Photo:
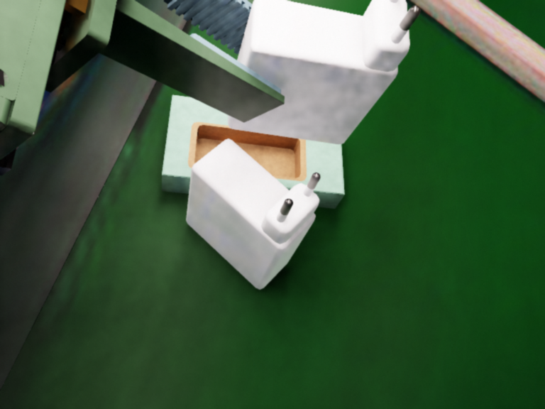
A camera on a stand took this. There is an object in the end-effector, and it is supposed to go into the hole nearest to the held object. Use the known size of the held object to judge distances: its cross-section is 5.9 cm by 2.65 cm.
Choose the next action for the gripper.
Tilt the object's upper end 3.6° to the left and 5.9° away from the viewer, pivoting on its bottom. Move the object 13 mm to the left and 7 mm away from the viewer. Then slide it straight in.
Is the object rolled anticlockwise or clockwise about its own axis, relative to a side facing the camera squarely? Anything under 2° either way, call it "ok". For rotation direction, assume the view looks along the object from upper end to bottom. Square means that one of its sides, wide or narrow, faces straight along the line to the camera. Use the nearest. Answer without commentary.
anticlockwise
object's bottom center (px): (286, 115)
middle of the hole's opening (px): (249, 151)
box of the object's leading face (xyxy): [227, 84, 341, 146]
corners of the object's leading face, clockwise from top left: (230, 84), (341, 103), (341, 146), (227, 129)
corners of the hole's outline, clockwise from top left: (198, 124), (300, 137), (300, 178), (193, 166)
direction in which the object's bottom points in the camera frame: [-0.23, 0.34, 0.91]
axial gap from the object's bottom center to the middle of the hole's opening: 50 mm
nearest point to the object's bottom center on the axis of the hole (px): (264, 97)
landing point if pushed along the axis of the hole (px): (268, 167)
